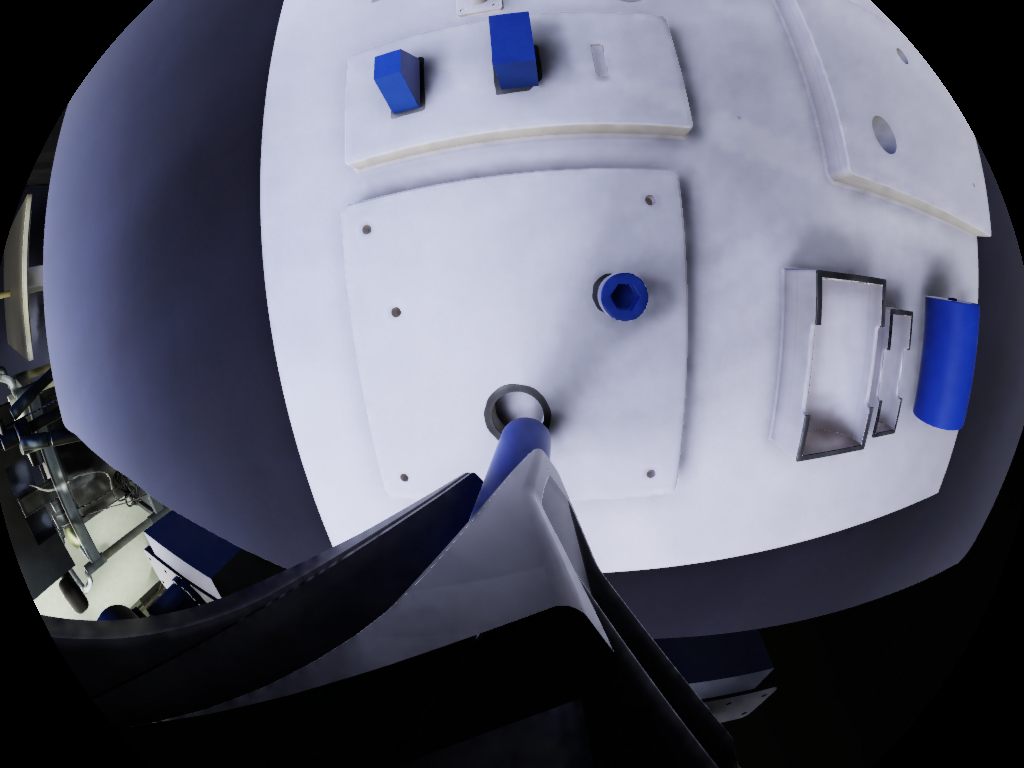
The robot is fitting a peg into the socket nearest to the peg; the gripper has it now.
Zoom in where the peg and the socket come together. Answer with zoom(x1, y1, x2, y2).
zoom(460, 390, 590, 520)
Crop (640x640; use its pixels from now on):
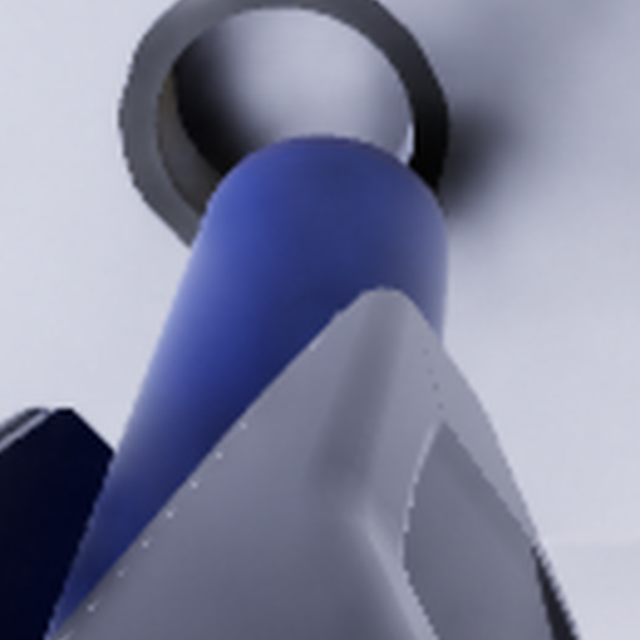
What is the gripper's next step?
Shift the peg 0.4 cm left and 0.4 cm closer to the camera. Then guide it straight in.
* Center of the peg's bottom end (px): (325, 247)
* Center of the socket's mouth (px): (283, 131)
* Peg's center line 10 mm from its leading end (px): (309, 319)
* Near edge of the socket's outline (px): (310, 10)
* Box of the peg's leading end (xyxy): [203, 132, 449, 355]
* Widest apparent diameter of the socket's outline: 260 px
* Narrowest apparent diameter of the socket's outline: 239 px
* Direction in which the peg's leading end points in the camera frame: [0.13, -0.28, 0.95]
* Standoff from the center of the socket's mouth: 0.7 cm
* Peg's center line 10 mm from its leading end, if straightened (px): (311, 319)
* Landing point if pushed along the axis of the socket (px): (333, 206)
